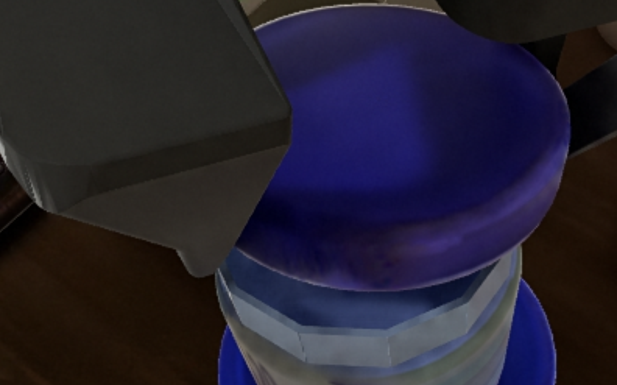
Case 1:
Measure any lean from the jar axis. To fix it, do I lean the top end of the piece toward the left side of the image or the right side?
Left side
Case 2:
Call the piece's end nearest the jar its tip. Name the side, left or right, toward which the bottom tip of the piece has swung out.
left
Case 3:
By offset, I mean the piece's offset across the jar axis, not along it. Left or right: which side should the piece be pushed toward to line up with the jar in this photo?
left
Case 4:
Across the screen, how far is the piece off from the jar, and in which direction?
3 mm to the right
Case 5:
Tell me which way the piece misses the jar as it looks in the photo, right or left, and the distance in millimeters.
Right, 3 millimeters
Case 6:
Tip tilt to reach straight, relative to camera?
10° away from the camera.
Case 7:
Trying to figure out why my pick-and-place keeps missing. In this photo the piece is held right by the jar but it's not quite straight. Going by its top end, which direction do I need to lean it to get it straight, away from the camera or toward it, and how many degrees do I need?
Toward the camera, 10°
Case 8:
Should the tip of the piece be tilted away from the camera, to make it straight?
Yes
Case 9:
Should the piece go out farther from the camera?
No
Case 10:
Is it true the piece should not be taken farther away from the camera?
Yes
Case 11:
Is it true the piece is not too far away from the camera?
No
